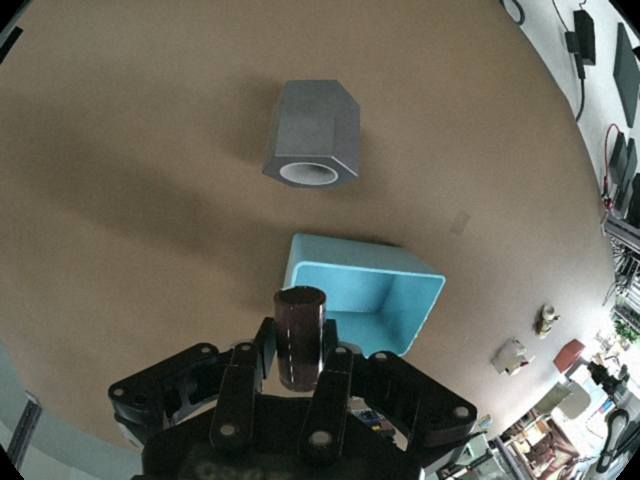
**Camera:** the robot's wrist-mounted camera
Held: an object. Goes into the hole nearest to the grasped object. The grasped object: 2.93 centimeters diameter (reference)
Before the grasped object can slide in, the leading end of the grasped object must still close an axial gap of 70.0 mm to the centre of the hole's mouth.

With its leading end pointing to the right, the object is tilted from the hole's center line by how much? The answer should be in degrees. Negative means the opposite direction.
-5
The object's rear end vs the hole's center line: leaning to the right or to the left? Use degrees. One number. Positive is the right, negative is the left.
5
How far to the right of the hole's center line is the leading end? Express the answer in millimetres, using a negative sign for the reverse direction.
0.5
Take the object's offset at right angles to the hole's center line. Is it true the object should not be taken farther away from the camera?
No
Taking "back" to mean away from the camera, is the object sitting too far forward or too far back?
too far forward
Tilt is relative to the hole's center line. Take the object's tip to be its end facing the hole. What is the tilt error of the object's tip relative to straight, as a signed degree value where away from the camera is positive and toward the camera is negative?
-20°
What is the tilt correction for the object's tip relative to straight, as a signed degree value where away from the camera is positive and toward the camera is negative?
+20°
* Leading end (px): (299, 295)
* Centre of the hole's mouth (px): (308, 174)
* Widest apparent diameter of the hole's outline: 53 px
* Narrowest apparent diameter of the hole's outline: 19 px
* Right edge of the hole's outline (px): (335, 177)
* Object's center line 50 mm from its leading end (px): (301, 366)
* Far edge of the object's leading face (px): (299, 284)
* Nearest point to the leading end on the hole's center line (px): (298, 294)
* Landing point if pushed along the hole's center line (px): (309, 171)
